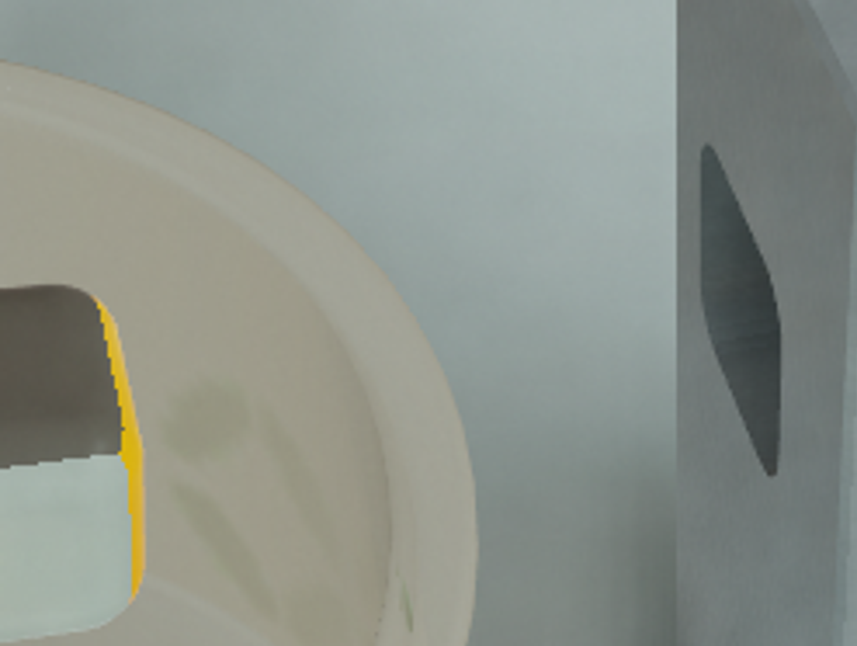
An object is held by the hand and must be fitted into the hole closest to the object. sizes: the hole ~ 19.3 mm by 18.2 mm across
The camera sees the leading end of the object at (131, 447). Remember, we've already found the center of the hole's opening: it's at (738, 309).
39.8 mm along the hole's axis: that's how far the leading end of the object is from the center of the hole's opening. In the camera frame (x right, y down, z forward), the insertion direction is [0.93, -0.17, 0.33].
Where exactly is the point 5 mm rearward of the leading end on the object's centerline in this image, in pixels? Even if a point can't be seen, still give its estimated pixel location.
(47, 458)
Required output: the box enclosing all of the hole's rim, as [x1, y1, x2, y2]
[699, 143, 781, 478]
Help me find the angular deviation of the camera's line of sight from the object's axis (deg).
85°
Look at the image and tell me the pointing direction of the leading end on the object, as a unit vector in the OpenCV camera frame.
[0.91, -0.09, 0.40]
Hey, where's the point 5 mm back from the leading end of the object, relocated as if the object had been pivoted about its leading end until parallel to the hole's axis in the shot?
(47, 463)
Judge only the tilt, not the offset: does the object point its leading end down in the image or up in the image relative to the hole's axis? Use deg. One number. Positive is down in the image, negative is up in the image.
4
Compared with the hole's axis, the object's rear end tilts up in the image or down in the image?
up
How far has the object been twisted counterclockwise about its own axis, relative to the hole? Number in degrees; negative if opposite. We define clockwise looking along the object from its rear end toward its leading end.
0
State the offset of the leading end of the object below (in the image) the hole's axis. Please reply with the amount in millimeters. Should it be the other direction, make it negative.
1
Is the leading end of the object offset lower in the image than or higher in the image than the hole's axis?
lower
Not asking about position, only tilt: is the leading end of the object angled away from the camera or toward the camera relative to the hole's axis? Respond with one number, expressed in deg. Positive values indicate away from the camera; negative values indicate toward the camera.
4
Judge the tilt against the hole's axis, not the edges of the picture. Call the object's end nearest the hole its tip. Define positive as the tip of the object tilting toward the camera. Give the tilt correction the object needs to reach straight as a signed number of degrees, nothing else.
4
